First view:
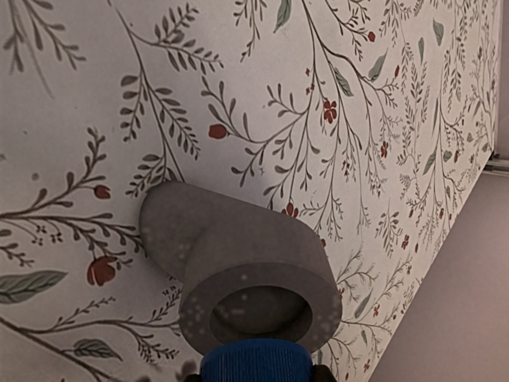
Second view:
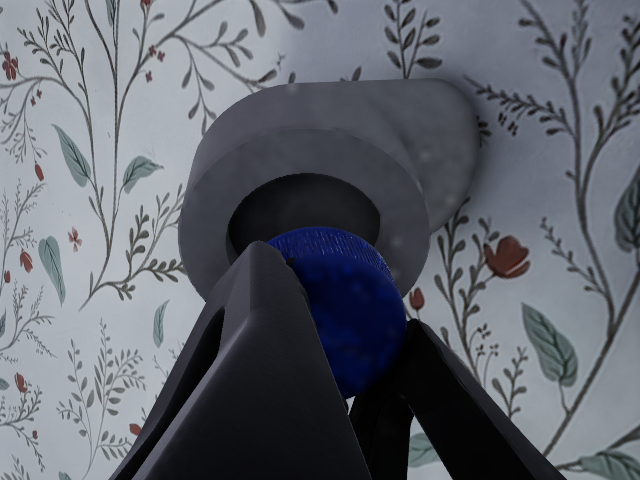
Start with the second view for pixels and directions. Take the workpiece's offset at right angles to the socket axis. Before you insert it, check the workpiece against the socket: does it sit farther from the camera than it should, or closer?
Farther
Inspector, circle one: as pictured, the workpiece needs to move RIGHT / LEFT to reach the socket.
Left
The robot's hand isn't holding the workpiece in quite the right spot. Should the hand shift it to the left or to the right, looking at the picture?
It should shift it to the left.
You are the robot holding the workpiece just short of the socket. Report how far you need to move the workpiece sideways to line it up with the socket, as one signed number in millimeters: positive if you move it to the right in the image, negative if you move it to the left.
-0.6 mm
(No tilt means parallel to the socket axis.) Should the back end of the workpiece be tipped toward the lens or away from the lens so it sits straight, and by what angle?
Away from the lens, 8°
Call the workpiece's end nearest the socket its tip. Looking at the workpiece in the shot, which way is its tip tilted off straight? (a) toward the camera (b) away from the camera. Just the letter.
b
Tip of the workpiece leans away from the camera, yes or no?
Yes
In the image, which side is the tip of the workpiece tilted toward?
Left
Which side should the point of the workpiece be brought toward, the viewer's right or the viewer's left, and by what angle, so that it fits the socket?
The viewer's right, 6°
